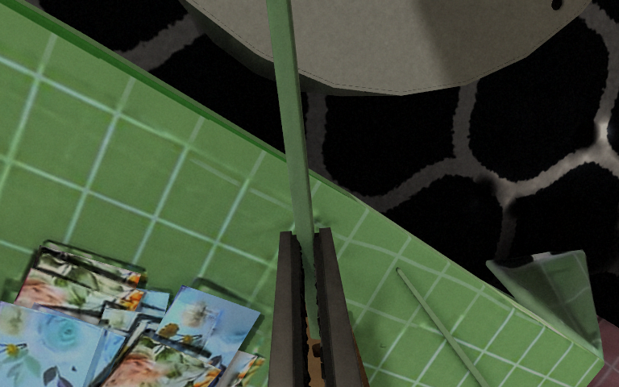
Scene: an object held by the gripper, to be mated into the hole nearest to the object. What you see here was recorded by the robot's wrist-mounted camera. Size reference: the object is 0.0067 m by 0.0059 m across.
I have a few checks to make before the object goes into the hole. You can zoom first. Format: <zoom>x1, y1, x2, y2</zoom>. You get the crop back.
<zoom>270, 287, 370, 387</zoom>
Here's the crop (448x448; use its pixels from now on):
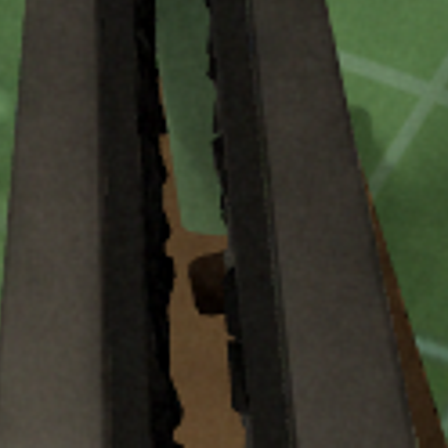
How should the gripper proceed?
Swing the object's back end 2° closer to the camera, pivoting on its leading end. Twist it 20° counterclockwise, as seen from its back end. Move the object 3 mm farther from the camera. Then guide it straight in.
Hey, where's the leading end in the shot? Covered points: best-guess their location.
[211, 211]
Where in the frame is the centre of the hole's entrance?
[222, 282]
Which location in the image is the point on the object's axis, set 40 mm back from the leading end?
[191, 36]
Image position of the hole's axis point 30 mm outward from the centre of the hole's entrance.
[215, 191]
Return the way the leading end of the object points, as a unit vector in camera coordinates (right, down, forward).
[0.06, 0.71, 0.70]
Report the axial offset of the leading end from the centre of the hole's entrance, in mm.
31 mm
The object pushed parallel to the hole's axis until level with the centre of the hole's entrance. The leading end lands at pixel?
[219, 304]
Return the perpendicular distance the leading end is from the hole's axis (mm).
3 mm
